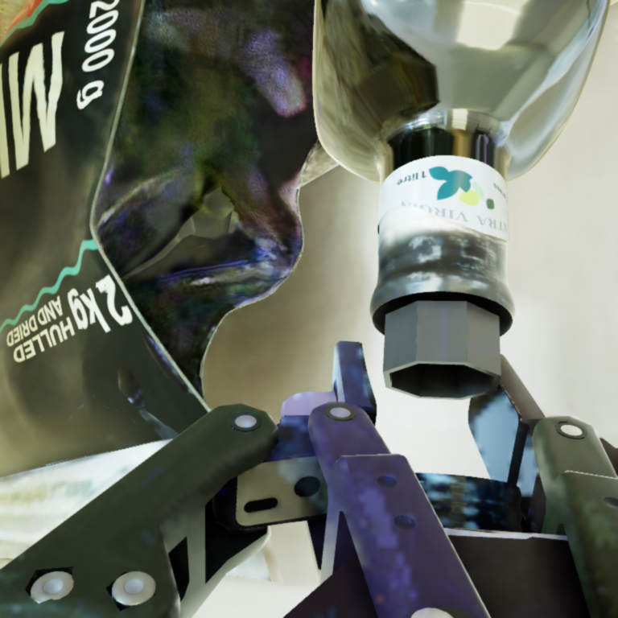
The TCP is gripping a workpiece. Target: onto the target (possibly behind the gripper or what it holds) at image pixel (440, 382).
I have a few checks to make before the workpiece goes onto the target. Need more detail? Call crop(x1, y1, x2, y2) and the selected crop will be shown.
crop(340, 340, 560, 560)
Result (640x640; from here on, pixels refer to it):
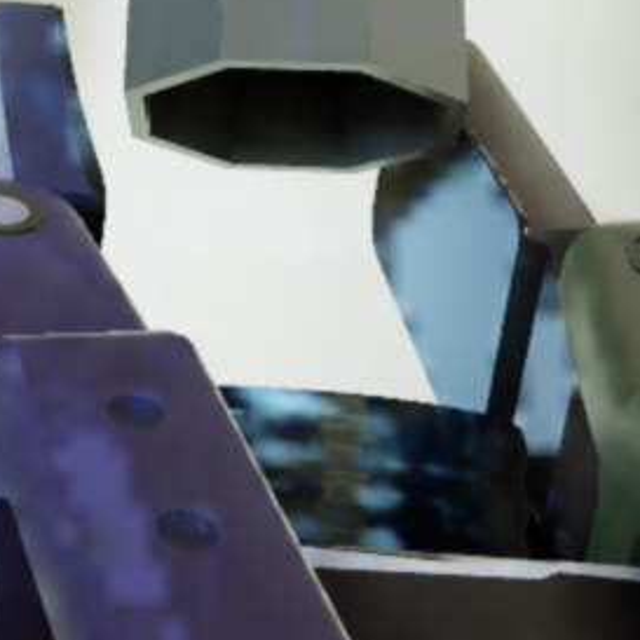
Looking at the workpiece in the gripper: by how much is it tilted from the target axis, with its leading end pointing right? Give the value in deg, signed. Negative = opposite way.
0
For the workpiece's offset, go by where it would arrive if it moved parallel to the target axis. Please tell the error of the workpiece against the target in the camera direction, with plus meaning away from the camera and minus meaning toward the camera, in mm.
+0.9 mm
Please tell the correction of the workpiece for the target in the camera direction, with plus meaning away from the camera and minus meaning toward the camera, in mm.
-0.9 mm
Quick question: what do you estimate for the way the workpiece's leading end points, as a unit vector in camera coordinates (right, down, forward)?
[0.09, -0.93, 0.36]
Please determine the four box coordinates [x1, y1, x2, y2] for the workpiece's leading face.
[66, 383, 526, 449]
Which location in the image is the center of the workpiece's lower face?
x=290, y=419
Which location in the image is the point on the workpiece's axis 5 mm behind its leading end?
x=289, y=491
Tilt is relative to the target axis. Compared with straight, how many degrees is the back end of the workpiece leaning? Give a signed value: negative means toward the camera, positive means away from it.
+4°
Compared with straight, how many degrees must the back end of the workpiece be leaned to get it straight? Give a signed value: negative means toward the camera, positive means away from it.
-4°
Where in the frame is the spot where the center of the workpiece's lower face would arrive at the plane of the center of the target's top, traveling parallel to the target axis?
x=293, y=125
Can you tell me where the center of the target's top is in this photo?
x=291, y=121
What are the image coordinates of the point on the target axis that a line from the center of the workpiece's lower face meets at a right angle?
x=288, y=416
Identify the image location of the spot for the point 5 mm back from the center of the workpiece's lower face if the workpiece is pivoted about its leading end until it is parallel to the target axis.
x=290, y=490
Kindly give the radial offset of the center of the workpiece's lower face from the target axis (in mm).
0.9 mm
